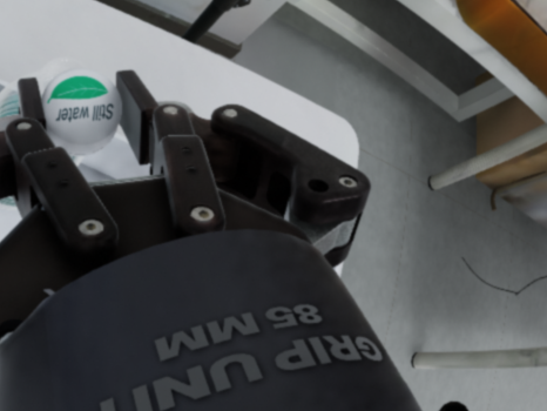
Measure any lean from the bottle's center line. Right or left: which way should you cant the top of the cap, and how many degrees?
Right, 10 degrees
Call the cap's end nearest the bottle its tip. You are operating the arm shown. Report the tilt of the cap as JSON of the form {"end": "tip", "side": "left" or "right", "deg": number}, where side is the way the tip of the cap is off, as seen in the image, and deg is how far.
{"end": "tip", "side": "right", "deg": 10}
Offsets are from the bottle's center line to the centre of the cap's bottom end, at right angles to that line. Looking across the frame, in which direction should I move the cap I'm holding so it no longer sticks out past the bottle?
To the left.
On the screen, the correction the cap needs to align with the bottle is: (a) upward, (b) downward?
(a) upward
